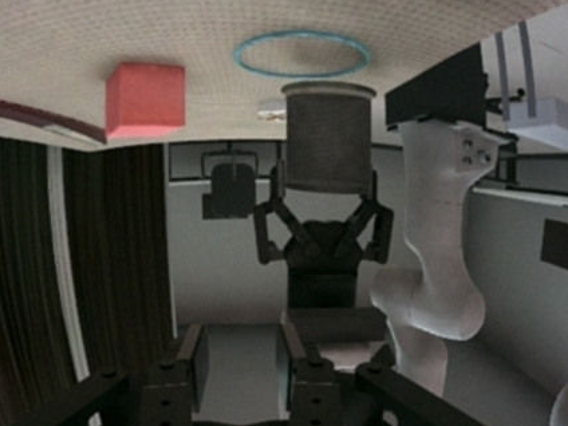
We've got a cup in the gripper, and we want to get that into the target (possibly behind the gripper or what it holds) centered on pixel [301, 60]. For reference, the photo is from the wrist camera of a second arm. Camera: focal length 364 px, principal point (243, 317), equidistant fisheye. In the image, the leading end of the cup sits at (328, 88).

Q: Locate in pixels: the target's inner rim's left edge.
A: (238, 63)
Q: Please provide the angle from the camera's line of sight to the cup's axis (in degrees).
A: 80.5 degrees
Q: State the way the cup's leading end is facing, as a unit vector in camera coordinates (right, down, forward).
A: [-0.01, -0.89, -0.45]
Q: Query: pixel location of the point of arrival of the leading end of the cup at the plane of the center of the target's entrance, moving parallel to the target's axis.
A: (327, 59)
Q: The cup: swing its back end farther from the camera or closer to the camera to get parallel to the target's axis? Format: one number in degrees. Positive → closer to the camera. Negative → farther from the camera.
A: 6.8
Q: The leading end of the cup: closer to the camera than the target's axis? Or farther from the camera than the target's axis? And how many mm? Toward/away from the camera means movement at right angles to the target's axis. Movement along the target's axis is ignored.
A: Hard to tell from this view: somewhere between 11.0 mm closer and 6.0 mm farther. A closer look or another angle would help.
